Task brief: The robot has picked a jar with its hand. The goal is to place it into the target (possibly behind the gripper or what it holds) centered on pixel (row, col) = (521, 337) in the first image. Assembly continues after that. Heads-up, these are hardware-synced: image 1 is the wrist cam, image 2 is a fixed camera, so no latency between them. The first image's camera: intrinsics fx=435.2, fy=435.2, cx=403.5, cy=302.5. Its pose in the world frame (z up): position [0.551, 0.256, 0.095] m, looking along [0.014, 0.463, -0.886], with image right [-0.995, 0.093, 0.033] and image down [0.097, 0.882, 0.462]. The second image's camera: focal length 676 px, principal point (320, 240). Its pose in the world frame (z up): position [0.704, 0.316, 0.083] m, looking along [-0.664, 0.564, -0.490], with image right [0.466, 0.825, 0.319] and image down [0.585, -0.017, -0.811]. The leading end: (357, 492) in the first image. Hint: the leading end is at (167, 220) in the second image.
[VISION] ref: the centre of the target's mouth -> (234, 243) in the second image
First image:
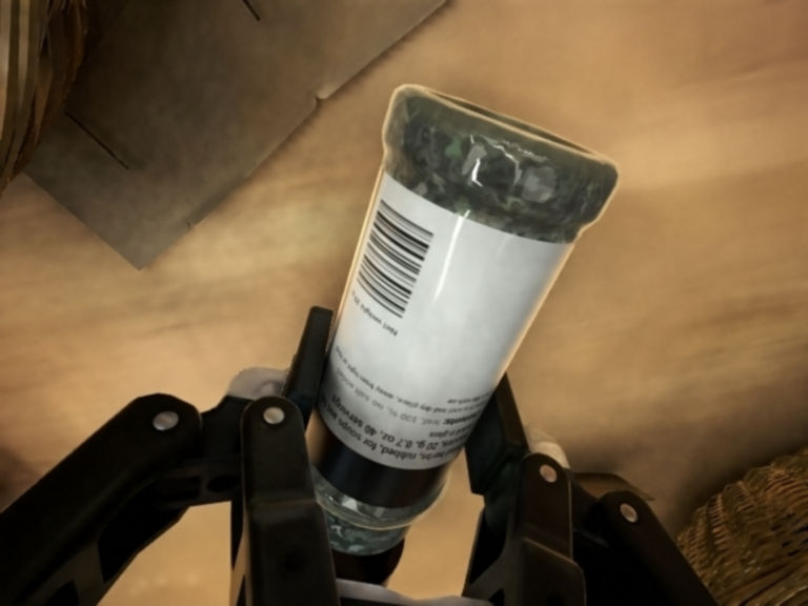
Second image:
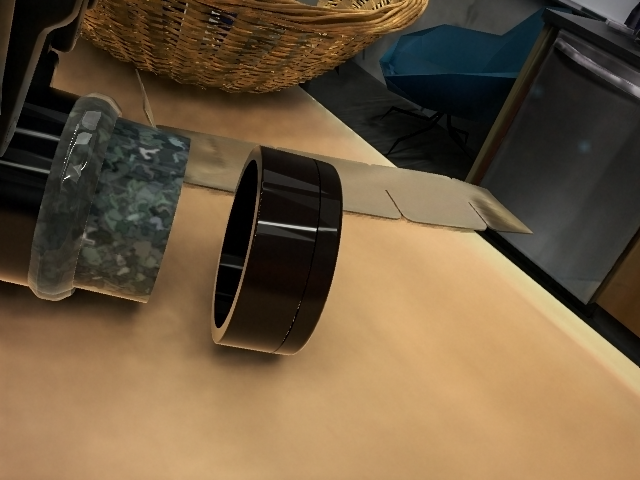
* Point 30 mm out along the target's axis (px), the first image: (359, 461)
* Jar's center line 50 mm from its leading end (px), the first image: (403, 381)
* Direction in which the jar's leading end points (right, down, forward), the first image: [-0.31, 0.83, 0.47]
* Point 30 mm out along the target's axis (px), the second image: (110, 217)
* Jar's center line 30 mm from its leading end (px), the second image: (38, 186)
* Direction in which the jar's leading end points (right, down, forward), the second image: [0.93, 0.25, 0.28]
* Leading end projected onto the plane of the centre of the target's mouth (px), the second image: (235, 234)
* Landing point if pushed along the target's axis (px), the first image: (345, 524)

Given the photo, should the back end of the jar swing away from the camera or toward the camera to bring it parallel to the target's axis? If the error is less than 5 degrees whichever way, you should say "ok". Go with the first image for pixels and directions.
ok

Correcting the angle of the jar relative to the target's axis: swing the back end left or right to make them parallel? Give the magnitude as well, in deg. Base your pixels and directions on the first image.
Left, 1.3 degrees
